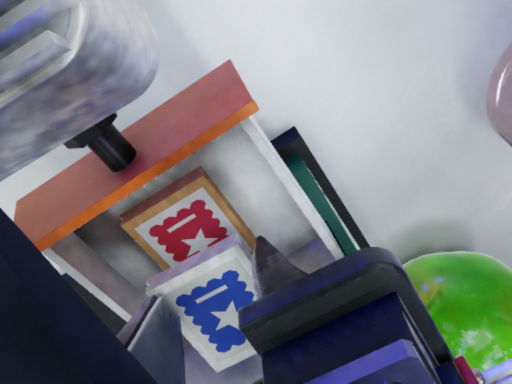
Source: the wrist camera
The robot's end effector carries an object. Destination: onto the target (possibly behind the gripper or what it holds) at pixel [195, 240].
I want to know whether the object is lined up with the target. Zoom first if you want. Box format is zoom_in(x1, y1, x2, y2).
zoom_in(60, 124, 320, 384)
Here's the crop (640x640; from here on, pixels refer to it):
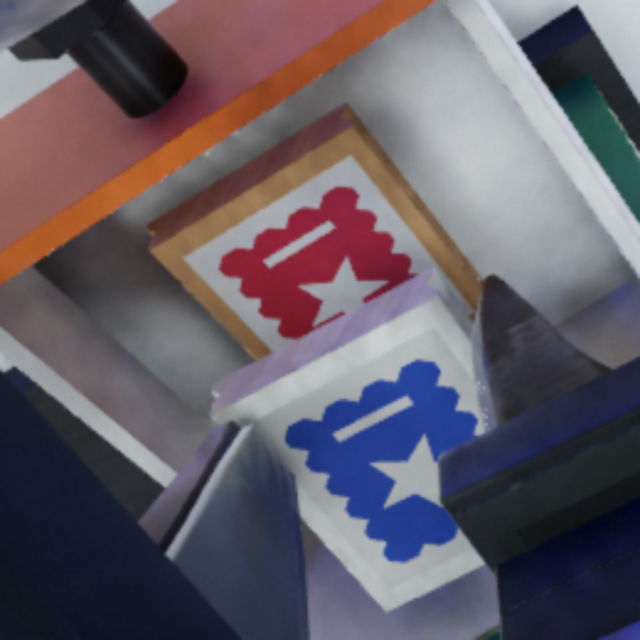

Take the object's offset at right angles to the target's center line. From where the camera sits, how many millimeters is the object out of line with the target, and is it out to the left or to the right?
4.2 mm, to the right

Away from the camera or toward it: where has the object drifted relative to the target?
Away from it

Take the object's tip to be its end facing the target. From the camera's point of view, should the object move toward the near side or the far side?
Toward the near side.

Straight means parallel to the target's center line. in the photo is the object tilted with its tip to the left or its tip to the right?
right

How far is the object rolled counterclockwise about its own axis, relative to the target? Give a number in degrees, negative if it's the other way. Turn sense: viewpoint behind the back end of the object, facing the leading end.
0

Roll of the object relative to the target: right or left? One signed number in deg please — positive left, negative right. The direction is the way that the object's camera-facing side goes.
0

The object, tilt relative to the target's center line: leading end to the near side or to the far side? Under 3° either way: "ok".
far side

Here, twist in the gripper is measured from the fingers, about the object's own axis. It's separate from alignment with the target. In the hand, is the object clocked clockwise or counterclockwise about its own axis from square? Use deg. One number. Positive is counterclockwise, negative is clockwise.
-1

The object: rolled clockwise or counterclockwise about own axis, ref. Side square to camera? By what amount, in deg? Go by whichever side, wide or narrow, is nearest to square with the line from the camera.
counterclockwise, 25°

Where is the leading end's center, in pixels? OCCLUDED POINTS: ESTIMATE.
(406, 433)

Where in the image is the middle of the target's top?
(333, 287)

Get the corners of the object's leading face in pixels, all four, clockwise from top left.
(210, 383), (433, 265), (586, 480), (383, 580)

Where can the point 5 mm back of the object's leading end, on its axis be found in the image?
(410, 460)

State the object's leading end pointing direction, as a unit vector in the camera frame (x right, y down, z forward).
[-0.13, -0.50, 0.85]

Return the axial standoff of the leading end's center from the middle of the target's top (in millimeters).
22.1 mm

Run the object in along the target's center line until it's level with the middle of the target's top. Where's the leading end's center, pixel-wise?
(375, 322)

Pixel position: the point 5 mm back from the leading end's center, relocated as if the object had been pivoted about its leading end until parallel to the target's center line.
(414, 462)

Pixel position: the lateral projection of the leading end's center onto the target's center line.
(362, 398)
